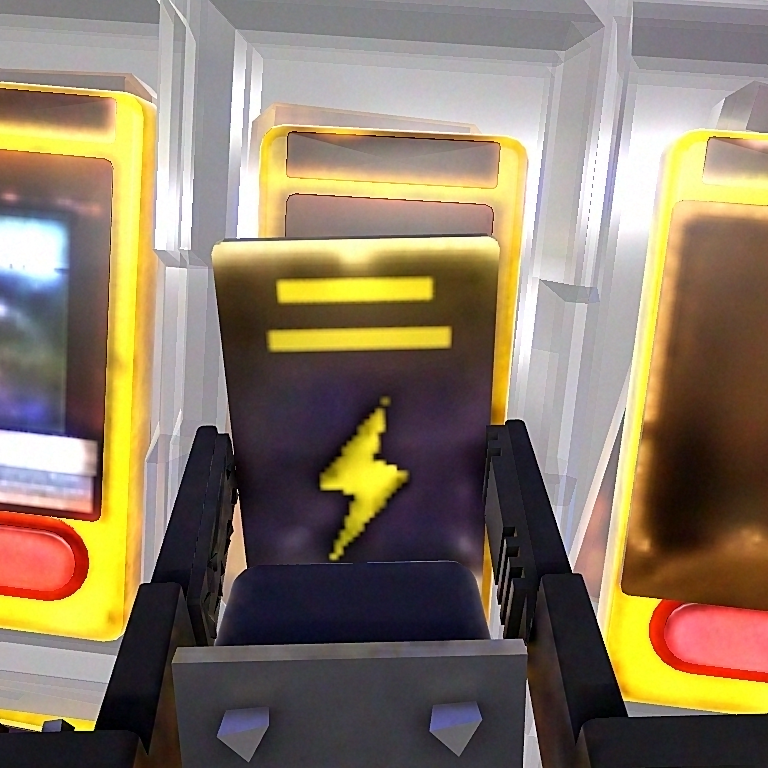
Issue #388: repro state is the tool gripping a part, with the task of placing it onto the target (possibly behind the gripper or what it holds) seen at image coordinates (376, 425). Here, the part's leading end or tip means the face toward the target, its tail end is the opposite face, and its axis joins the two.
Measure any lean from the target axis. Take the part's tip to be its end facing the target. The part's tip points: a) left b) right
a

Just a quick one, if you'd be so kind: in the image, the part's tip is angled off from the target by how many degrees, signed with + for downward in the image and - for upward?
-17°

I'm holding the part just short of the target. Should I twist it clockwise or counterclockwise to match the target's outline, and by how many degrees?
Clockwise, 4 degrees.

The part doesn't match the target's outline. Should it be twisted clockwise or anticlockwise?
clockwise

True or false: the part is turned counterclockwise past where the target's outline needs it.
True
